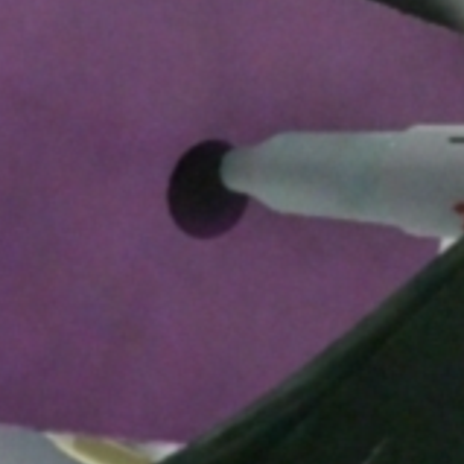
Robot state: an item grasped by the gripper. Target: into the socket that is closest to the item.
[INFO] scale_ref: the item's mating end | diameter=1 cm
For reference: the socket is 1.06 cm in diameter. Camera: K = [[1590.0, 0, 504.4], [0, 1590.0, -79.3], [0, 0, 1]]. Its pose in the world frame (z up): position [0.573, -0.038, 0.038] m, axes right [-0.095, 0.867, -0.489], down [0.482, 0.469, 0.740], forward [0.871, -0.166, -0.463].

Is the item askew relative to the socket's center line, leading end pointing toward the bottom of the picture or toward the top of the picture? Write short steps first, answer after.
Leading end at x=216, y=168
30 mm back along its center line: x=399, y=178
If it were straight, that would be at x=399, y=207
The difference has a component of 28.4 px toward the top of the picture
At about 10.94 px/mm, that's 28.4 / 10.94 = 2.6 mm
Its rear end leans asin(2.6 / 30) = 5° that way, so its leading end points toward the bottom of the picture
=> Down
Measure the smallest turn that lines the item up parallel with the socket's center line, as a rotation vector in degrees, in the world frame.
[3, 3, -3]
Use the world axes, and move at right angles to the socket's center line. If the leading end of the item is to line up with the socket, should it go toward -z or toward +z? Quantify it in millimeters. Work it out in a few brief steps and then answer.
Move toward the bottom of the picture ≈ 2.3 mm, along [0.31, 0.29, 0.90]
Move further from the camera ≈ 0.2 mm, along [0.66, 0.62, -0.43]
z: 2.3 × 0.9 + 0.2 × -0.43 = 2.0 mm
=> +z, 2.0 mm
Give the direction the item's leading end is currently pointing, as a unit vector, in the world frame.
[0.73, -0.69, 0.07]
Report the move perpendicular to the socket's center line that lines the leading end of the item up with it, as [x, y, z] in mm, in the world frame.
[0.8, 0.8, 2.0]
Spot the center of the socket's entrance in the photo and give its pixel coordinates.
x=210, y=189
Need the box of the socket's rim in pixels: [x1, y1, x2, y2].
[167, 139, 251, 239]
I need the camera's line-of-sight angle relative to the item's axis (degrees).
34°
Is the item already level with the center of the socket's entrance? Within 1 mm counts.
Yes
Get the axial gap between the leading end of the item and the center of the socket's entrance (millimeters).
0.4 mm
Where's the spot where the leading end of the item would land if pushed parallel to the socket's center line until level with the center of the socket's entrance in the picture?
x=214, y=167
